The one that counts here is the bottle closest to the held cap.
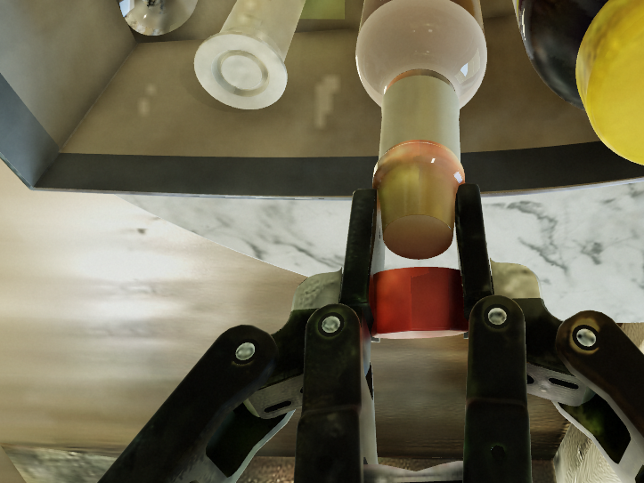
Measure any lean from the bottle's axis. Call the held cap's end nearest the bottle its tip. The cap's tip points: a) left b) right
a
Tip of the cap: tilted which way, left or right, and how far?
3° to the left
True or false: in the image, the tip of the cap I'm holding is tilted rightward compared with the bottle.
False
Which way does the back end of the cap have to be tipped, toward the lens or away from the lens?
Toward the lens
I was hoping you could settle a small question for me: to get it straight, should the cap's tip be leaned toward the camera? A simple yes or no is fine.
No
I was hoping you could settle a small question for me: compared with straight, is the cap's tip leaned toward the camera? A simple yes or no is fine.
Yes
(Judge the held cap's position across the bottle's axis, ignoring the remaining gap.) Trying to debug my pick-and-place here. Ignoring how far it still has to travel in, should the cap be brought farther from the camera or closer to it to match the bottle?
Closer
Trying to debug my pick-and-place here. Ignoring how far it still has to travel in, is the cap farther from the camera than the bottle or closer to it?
Farther
